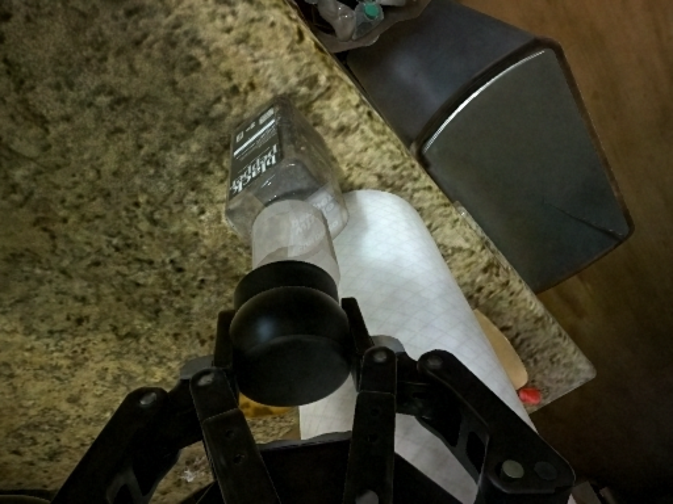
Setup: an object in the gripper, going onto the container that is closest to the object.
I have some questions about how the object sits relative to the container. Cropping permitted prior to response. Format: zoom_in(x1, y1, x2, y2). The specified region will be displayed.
zoom_in(160, 230, 390, 460)
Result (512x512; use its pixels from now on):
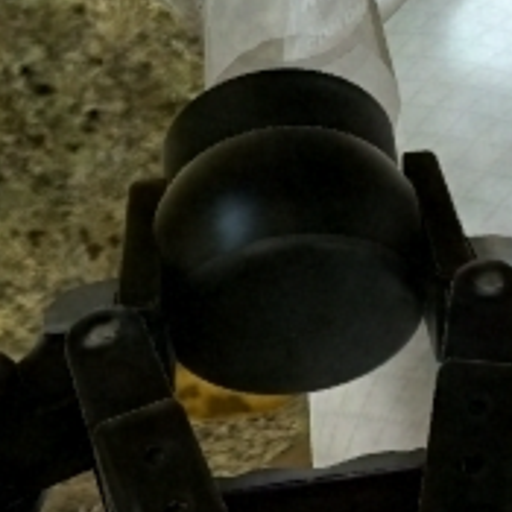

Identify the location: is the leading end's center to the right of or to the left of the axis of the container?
left

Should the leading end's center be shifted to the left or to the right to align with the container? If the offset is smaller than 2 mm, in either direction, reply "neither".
right

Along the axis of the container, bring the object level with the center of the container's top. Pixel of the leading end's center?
[277, 124]

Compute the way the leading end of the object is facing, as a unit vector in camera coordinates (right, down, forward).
[-0.16, -0.65, 0.75]

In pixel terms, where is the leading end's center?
[280, 153]

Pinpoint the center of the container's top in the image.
[303, 113]

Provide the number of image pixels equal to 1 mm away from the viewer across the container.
3.6

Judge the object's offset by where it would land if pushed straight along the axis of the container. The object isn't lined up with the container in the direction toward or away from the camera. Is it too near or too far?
Too far

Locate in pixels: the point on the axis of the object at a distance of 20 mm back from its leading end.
[287, 229]

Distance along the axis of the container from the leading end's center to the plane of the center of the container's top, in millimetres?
9.3 mm

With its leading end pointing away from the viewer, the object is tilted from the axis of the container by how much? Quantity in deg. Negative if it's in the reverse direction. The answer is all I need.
-5
